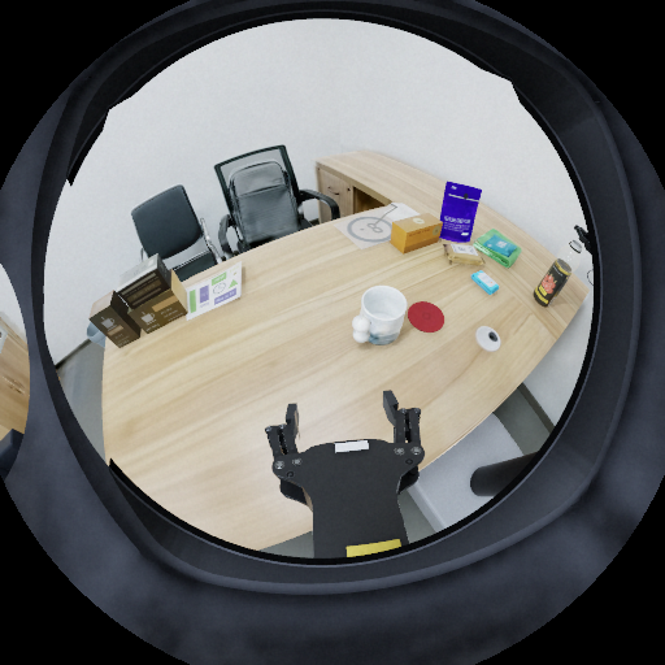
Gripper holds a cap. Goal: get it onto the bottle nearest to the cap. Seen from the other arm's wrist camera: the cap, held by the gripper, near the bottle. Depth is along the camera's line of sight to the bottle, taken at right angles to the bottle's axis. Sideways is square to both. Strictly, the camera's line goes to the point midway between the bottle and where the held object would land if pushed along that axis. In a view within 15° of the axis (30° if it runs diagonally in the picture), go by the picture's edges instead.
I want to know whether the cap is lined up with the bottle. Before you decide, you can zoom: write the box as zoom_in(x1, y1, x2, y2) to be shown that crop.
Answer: zoom_in(520, 160, 650, 290)
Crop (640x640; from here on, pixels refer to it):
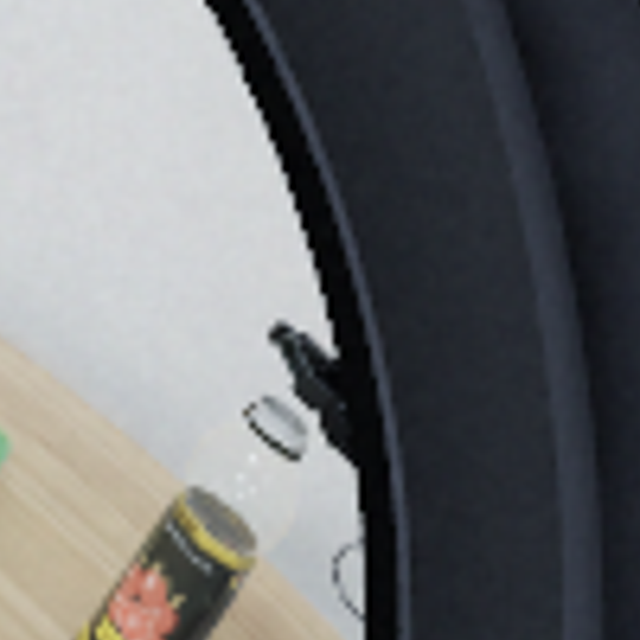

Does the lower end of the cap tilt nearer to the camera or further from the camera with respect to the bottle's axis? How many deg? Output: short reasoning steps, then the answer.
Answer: If it were straight, the cap would be seen about 75° from end-on
It's seen about 90° from end-on
Its top leans 90 - 75 = 15° further from the camera, so its lower end points nearer to the camera
=> nearer, 15°

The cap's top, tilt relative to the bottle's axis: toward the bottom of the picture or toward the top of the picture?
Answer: down
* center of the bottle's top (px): (285, 414)
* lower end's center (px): (292, 376)
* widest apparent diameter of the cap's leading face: 79 px
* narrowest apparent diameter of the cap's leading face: 1 px
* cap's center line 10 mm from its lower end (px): (305, 368)
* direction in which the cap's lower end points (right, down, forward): [-0.41, 0.28, 0.87]
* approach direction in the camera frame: [0.05, 0.56, 0.82]

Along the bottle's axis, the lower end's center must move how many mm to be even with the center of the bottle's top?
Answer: Hard to tell from this far: probably 0 to 40 mm. A closer look would help.
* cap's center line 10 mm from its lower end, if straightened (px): (300, 362)
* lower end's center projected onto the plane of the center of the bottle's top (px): (277, 403)
